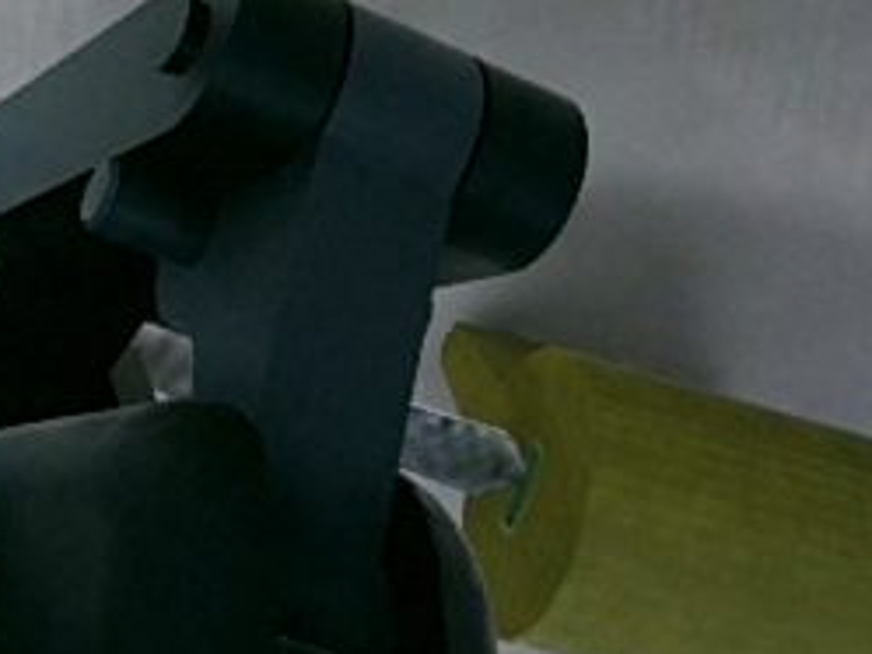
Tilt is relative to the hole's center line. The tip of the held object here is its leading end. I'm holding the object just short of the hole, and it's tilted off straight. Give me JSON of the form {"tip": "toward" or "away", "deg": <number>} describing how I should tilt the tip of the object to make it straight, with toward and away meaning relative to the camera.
{"tip": "toward", "deg": 13}

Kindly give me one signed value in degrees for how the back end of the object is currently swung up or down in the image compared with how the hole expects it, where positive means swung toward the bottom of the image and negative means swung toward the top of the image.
-2°

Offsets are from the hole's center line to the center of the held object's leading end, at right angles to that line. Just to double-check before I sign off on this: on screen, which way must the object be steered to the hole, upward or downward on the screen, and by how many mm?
Downward, 2 mm

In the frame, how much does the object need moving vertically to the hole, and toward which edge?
2 mm, toward the bottom edge

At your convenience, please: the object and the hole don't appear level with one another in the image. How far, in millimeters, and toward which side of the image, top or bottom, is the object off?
Toward the top, 2 mm

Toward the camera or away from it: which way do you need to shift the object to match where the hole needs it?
Away

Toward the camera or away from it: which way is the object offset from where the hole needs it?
Toward

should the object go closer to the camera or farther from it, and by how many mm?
farther from the camera, 3 mm
